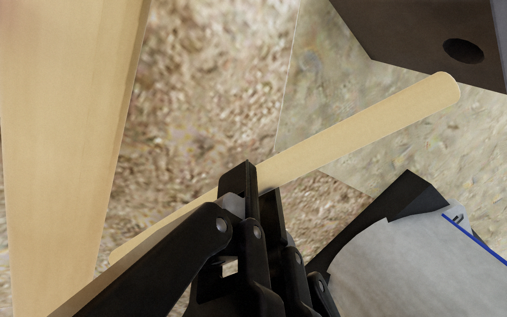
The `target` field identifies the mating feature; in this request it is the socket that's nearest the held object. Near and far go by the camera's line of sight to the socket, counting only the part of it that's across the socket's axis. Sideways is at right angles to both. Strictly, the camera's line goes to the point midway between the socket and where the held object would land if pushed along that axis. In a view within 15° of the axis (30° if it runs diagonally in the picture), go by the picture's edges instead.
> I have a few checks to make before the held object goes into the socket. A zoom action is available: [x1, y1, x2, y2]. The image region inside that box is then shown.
[297, 20, 507, 230]
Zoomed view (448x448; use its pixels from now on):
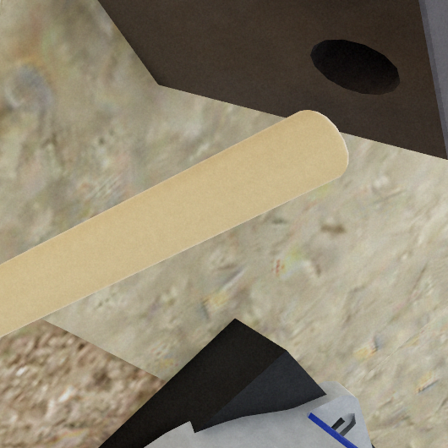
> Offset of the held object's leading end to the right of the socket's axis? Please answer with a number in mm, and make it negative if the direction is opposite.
5.2
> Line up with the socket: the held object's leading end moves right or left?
left
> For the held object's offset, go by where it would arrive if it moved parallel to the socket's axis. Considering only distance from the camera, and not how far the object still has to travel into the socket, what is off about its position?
It is too close to the camera
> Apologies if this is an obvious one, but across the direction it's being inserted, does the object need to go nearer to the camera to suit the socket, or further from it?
further
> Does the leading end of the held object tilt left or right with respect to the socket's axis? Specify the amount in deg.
right, 23°
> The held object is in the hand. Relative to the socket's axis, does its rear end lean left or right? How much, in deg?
left, 23°
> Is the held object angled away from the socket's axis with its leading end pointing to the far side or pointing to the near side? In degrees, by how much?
near side, 2°
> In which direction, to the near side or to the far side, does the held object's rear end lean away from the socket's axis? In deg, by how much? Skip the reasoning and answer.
far side, 2°
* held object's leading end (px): (328,139)
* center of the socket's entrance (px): (353,67)
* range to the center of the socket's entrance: 13.0 cm
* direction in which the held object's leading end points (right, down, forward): [0.79, -0.46, -0.41]
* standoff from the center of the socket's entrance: 13.5 mm
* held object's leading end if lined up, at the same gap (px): (295,130)
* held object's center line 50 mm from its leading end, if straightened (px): (135,344)
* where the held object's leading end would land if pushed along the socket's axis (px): (390,73)
